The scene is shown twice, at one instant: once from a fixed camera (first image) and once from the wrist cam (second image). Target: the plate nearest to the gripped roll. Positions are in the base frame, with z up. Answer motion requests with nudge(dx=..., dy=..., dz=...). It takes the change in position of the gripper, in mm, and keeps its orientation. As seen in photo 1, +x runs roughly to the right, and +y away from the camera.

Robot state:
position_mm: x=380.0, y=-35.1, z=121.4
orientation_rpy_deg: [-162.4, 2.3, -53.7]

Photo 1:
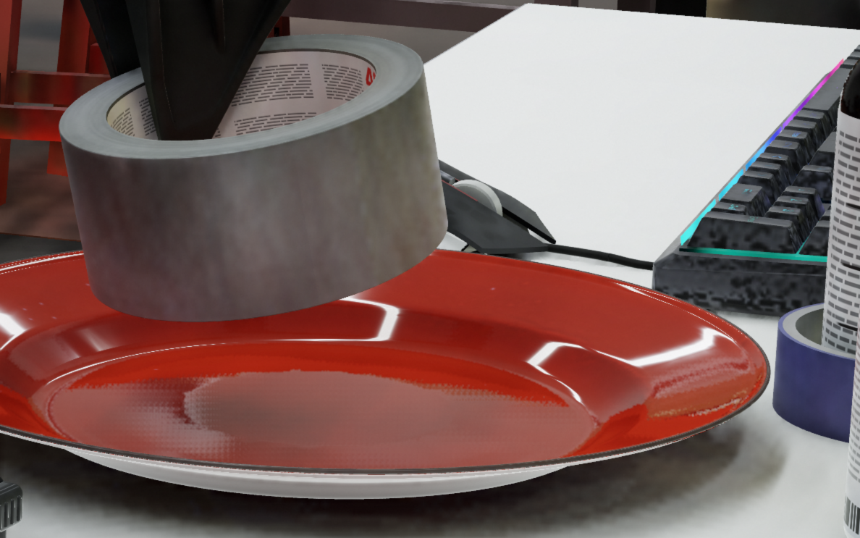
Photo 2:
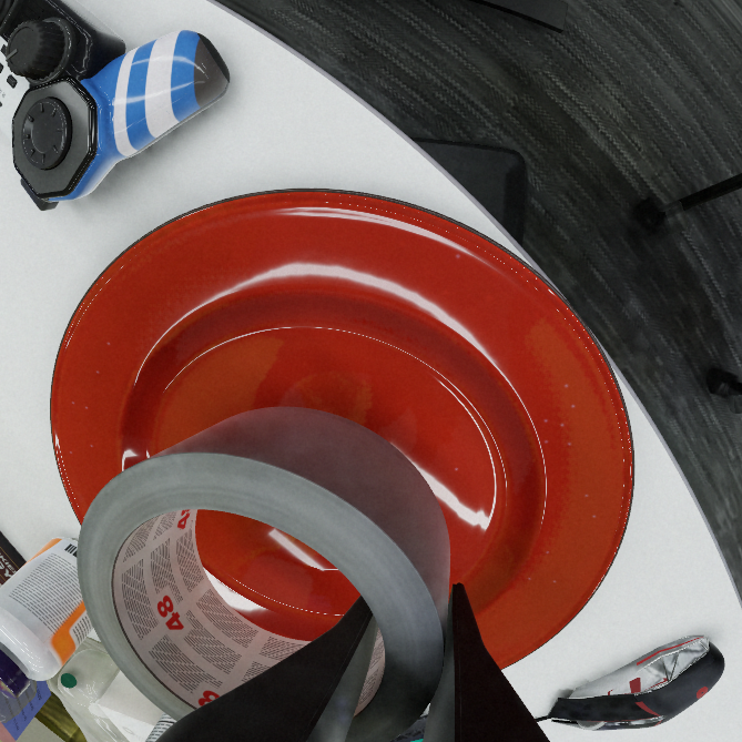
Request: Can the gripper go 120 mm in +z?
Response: nudge(dx=0.0, dy=0.0, dz=120.0)
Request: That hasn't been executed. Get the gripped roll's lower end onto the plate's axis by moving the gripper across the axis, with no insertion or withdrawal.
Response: nudge(dx=15.4, dy=4.9, dz=0.0)
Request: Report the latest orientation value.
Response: [-162.4, 2.3, -53.7]
